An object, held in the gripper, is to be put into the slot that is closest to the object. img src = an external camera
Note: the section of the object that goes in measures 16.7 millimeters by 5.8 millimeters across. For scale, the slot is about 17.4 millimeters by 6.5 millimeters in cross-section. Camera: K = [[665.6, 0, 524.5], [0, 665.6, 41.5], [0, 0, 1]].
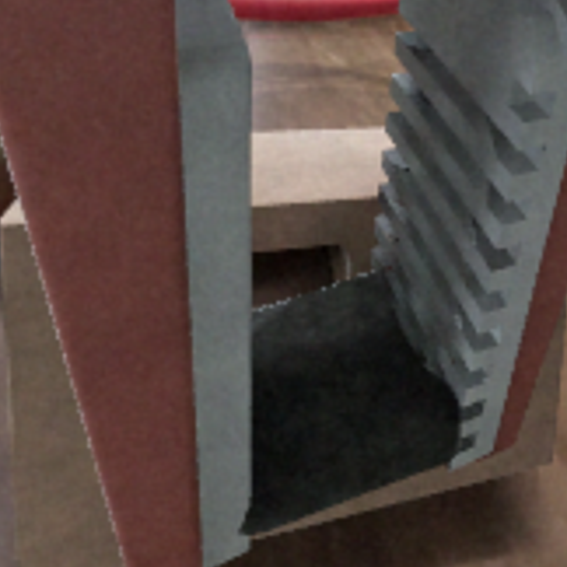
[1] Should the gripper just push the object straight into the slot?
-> No. Swing the object's tail end 6 deg to the left and 6 deg nearer to the camera, pivoting on its leading end. Roll it 4 deg clockwise, as seen from its tail end. Move the object 2.7 mm to the left and 2.2 mm further from the camera. Then slide it straight in.
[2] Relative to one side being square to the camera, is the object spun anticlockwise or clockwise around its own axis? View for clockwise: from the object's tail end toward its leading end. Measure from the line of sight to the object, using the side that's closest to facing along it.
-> Clockwise
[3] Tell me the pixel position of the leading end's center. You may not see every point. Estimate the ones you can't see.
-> (302, 305)
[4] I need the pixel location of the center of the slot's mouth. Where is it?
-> (271, 277)
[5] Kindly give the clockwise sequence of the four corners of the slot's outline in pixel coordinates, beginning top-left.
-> (185, 259), (351, 242), (349, 293), (185, 314)
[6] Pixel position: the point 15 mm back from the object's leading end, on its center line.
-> (336, 418)
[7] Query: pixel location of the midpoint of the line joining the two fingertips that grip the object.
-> (322, 406)
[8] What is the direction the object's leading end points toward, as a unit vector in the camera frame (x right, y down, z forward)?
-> [-0.46, -0.26, 0.85]
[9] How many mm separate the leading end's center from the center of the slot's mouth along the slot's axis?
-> 10.8 mm
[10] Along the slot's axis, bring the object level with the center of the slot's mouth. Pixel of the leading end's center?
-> (295, 254)
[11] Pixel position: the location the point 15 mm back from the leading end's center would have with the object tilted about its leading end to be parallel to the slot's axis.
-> (315, 408)
